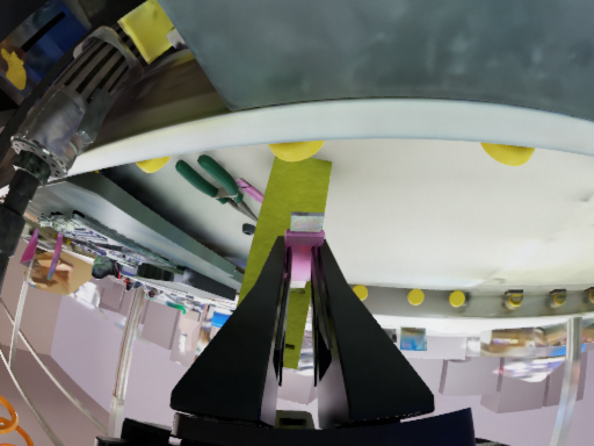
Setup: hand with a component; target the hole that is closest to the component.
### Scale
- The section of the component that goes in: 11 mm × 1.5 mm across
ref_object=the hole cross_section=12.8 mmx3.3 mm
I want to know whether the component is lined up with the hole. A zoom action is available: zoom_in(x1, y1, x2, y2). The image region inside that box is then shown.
zoom_in(230, 220, 350, 340)
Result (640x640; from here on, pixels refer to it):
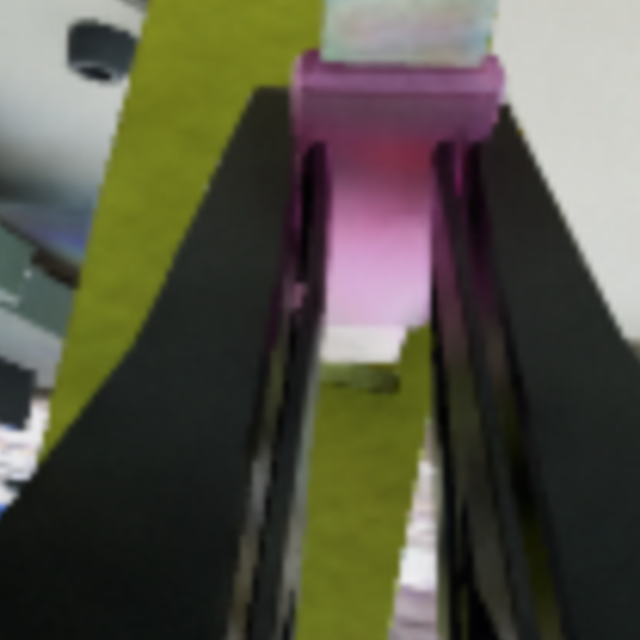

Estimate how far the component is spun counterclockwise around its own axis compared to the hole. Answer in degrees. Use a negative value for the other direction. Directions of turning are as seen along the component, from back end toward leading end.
9

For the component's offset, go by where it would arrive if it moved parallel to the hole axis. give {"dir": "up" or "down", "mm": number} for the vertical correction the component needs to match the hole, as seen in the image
{"dir": "down", "mm": 2.0}

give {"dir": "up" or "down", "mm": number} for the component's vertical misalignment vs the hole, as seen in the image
{"dir": "up", "mm": 2.0}

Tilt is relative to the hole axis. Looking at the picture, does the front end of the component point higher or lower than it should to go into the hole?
lower

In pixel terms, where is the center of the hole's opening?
(352, 375)

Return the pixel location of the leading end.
(354, 355)

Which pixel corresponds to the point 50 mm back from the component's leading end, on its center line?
(372, 244)

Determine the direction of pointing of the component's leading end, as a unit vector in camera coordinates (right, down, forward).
[-0.04, 0.44, 0.90]

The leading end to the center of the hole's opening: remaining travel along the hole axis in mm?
Hard to tell when looking along the axis: about 0 to 14 mm. A side view would help.

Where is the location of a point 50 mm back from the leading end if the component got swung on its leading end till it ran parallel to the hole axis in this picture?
(377, 272)

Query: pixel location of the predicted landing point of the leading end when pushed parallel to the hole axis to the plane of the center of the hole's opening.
(353, 360)

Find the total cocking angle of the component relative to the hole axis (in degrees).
3°
